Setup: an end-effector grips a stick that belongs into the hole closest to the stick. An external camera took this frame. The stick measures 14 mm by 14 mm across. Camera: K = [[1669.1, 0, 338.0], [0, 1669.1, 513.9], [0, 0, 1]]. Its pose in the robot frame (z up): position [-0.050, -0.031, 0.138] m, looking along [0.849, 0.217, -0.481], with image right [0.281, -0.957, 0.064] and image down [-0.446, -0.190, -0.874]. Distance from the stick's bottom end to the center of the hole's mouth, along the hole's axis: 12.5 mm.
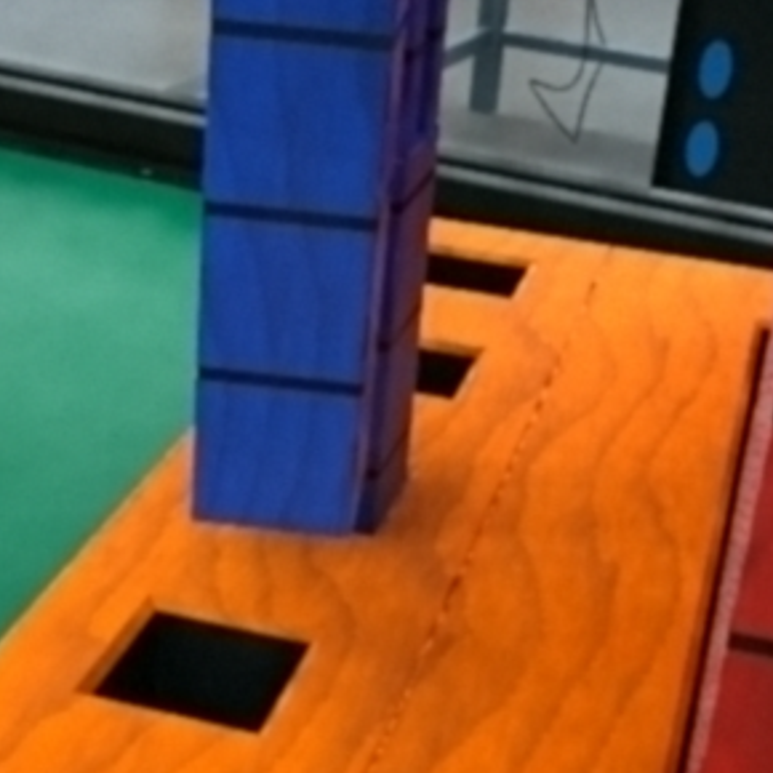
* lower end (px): (280,496)
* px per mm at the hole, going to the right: 11.3
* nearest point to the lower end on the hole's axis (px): (207,538)

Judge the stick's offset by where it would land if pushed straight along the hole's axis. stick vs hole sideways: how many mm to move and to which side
6.2 mm, left

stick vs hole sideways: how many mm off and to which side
6.2 mm, right
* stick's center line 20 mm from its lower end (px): (294,284)

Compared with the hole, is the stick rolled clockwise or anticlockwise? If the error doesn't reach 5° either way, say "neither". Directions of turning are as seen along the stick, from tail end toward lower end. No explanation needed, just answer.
anticlockwise

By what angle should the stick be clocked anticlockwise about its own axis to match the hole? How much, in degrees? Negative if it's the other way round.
-10.3

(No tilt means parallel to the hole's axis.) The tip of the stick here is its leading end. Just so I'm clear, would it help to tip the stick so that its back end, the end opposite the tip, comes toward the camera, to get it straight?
Yes

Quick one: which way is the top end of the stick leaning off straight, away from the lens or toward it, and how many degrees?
Away from the lens, 1.8°

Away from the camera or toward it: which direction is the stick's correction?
Toward the camera.

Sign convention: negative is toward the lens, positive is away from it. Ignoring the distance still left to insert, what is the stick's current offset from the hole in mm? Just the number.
8.2

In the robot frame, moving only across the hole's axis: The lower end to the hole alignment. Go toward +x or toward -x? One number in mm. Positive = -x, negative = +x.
9.7
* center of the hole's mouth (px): (204,660)

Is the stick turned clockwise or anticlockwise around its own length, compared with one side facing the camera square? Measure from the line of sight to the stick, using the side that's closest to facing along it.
clockwise

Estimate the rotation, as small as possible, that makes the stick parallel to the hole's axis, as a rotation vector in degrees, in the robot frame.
[0, -2, 0]

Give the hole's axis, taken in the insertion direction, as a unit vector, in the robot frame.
[0.00, 0.00, -1.00]

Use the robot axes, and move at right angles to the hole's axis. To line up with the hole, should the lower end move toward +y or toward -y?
+y

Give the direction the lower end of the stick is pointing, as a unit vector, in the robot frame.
[-0.03, 0.00, -1.00]
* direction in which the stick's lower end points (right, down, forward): [-0.08, 0.89, 0.45]
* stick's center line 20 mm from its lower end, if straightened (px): (291,287)
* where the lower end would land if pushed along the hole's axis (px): (274,613)
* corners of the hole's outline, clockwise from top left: (152,596), (318,632), (261,731), (81,690)
